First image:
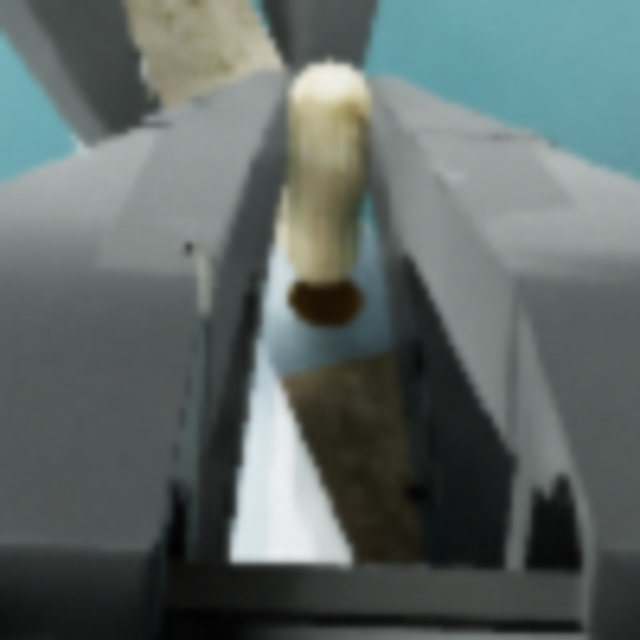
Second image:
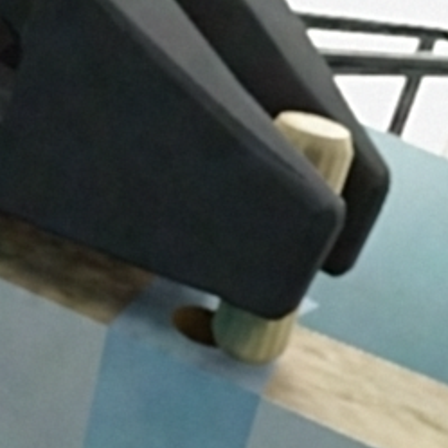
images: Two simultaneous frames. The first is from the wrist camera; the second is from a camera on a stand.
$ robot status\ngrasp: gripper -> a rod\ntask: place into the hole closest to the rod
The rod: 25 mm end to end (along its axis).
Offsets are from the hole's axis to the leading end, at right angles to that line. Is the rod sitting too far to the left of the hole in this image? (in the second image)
No
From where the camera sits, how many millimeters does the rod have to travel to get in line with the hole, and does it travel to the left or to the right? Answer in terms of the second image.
4.5 mm, to the left
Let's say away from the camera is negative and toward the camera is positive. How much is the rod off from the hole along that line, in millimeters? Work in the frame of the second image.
+1.9 mm
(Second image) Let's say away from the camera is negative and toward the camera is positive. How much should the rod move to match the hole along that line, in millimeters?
-1.9 mm
